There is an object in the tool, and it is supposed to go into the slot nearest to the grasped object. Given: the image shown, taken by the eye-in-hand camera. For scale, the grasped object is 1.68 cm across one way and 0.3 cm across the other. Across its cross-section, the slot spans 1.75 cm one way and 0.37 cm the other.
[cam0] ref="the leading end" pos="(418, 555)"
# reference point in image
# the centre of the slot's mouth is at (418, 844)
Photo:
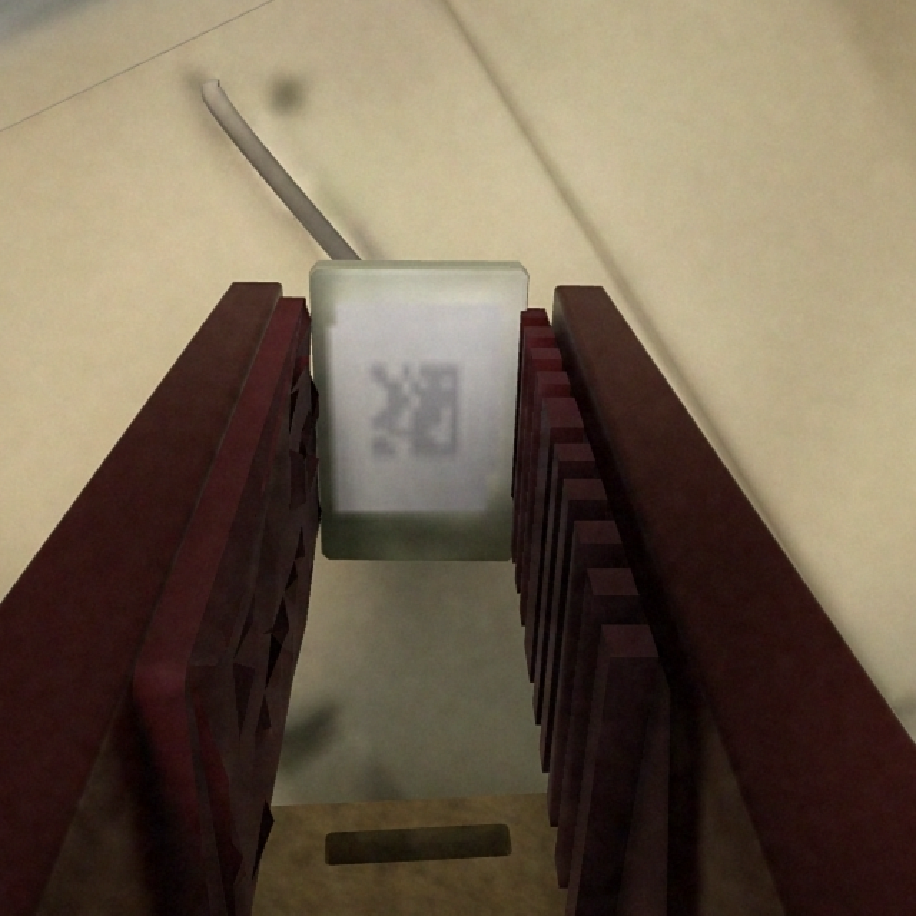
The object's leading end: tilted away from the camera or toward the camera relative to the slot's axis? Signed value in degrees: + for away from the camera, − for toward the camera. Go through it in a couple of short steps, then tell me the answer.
If it were straight, the object would be seen about 55° from end-on
It's seen about 59° from end-on
Its rear end leans 59 - 55 = 4° away from the camera, so its leading end points toward the camera
=> -4
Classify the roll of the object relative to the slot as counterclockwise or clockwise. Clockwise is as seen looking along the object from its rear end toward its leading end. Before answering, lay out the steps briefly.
Across its leading end, its midline runs from (322, 556) to (512, 555)
Matched to the slot, that would run from (322, 557) to (512, 554)
So it's rolled about 2° clockwise
=> clockwise
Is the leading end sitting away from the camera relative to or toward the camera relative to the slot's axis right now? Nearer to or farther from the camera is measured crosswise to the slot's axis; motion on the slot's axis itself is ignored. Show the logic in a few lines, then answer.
Leading end at (418, 555), slot at (418, 844)
Gap along the axis ≈ 27.2 mm
Pushed straight in, it lands at (418, 775)
Its miss has a component of 68.3 px away from the camera
Scale that way ≈ 8.28 px/mm
Offset = 68.3 / 8.28 = 8.2 mm
=> away
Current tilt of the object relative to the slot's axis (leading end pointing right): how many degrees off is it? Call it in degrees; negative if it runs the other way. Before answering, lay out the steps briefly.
Leading end at (418, 555)
20 mm back along its center line: (419, 336)
If it were straight, that would be at (418, 343)
The difference has a component of 1.7 px right
At about 12.78 px/mm, that's 1.7 / 12.78 = 0.1 mm
Its rear end leans asin(0.1 / 20) = 0° that way
=> 0
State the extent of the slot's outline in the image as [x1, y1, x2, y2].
[323, 823, 513, 865]
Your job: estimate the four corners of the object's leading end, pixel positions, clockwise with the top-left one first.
(323, 547), (511, 546), (514, 564), (321, 565)
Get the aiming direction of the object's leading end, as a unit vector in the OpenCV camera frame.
[-0.02, 0.91, 0.42]
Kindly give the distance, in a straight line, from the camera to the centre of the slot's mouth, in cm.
9.5 cm
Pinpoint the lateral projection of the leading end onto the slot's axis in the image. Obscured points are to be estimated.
(418, 615)
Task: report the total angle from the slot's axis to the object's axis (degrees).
4 deg
